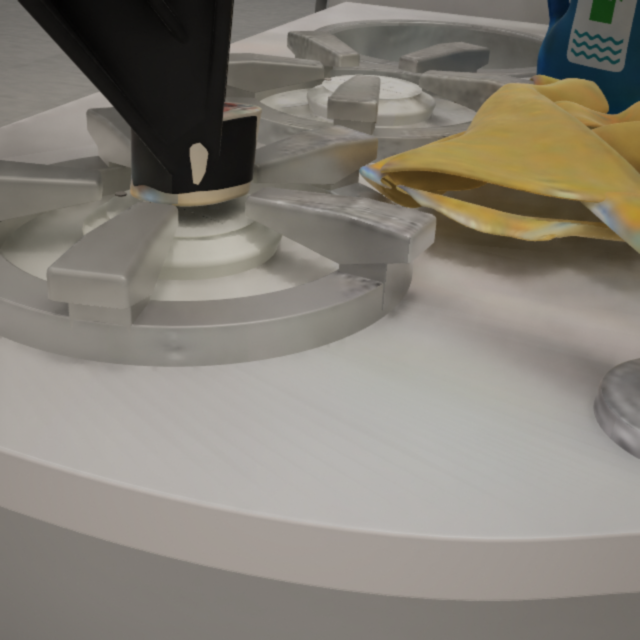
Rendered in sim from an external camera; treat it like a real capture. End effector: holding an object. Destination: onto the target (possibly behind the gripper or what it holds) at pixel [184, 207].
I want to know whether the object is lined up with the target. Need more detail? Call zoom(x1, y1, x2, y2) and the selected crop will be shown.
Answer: zoom(50, 40, 350, 340)
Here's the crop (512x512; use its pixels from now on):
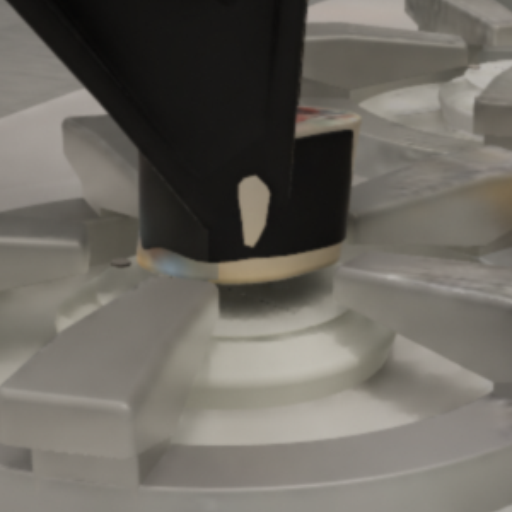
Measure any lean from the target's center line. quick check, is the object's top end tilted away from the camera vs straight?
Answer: yes
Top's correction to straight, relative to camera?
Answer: 7° toward the camera.
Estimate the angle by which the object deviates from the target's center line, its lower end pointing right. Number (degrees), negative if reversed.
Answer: 3
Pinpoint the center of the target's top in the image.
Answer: x=229, y=285
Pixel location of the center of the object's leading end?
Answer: x=240, y=264
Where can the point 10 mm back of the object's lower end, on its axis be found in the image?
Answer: x=236, y=202
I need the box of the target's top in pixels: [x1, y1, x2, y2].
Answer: [95, 241, 360, 334]
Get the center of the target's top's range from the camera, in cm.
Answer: 26.6 cm
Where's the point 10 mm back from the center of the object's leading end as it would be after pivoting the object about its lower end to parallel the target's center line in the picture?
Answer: x=239, y=204
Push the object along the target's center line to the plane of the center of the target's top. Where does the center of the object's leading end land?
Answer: x=240, y=287
